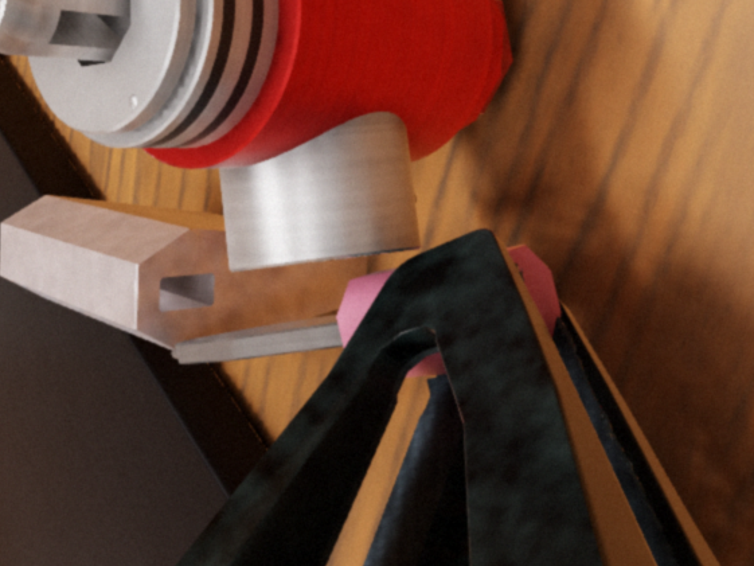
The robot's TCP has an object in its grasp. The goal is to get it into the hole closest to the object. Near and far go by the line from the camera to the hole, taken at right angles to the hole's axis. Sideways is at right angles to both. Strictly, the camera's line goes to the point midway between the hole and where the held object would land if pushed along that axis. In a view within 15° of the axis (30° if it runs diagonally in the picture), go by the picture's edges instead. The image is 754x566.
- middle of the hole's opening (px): [187, 292]
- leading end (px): [173, 353]
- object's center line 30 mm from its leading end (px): [322, 332]
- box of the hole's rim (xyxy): [159, 272, 214, 312]
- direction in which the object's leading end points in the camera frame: [-0.75, 0.22, 0.63]

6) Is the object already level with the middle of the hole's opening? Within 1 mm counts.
yes
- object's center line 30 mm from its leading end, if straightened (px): [297, 404]
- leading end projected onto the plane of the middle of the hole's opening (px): [173, 353]

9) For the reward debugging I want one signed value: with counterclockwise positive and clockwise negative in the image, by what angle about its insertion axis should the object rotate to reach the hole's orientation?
-8°

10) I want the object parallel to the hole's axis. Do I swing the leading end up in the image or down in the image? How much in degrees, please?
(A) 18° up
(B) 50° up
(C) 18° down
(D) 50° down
A

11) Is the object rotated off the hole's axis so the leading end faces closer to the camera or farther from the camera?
closer

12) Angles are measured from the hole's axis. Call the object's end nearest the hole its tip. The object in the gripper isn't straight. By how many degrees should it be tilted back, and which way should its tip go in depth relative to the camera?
2°, tip away from the camera
